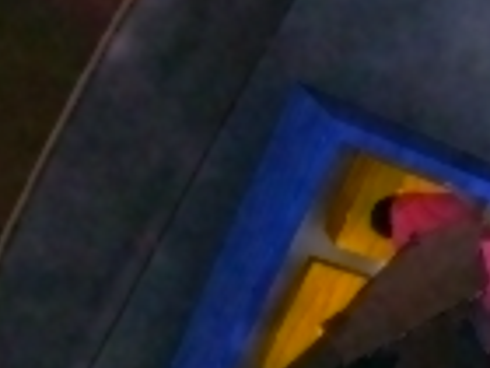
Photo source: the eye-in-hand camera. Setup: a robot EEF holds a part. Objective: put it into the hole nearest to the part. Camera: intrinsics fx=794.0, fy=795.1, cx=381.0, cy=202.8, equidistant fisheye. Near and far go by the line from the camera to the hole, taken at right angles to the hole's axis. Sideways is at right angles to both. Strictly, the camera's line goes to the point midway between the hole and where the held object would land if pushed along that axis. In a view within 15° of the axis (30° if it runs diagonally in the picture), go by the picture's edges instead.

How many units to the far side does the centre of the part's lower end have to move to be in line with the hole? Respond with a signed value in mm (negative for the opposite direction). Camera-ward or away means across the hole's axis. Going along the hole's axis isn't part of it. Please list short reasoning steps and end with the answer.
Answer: Leading end at [406, 207], hole at [394, 218]
Gap along the axis ≈ 8.7 mm
Pushed straight in, it lands at [393, 193]
Its miss has a component of 19.3 px to the near side
Scale that way ≈ 3.75 px/mm
Offset = 19.3 / 3.75 = 5.1 mm
So: 5.1
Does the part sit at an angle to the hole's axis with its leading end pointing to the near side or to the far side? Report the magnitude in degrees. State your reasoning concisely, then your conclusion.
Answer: Leading end at [406, 207]
10 mm back along its center line: [426, 227]
If it were straight, that would be at [423, 226]
The difference has a component of 3.4 px to the far side
At about 4.02 px/mm, that's 3.4 / 4.02 = 0.8 mm
Its rear end leans asin(0.8 / 10) = 5° that way, so its leading end points to the near side
So: 5° to the near side
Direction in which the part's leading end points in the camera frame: [-0.40, -0.41, 0.82]
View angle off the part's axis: 36°
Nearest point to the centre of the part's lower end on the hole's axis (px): [407, 233]
